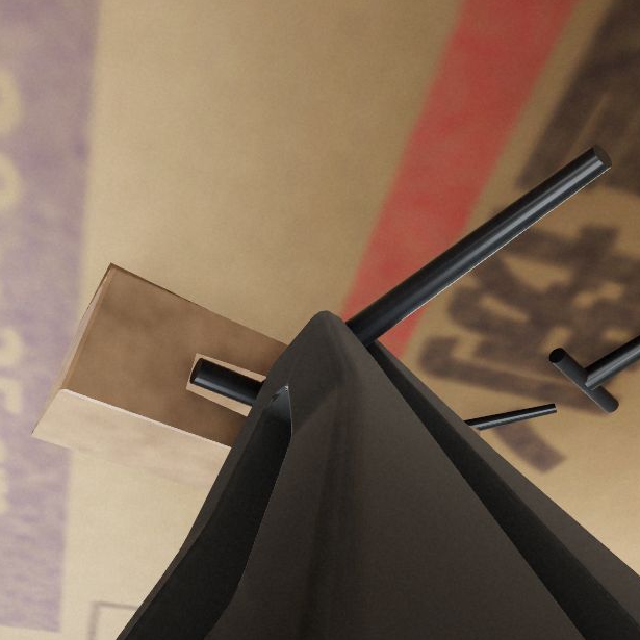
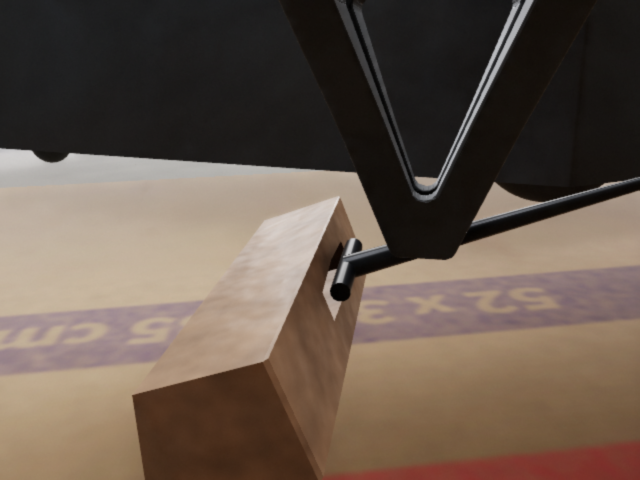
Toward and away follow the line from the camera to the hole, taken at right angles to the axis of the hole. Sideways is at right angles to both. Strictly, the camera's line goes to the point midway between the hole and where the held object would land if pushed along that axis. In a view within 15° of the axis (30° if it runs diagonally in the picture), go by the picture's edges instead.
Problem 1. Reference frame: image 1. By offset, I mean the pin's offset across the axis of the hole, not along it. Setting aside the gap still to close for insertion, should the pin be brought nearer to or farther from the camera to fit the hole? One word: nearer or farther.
farther

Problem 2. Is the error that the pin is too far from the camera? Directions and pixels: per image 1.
No

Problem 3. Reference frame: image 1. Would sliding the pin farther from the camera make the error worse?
No
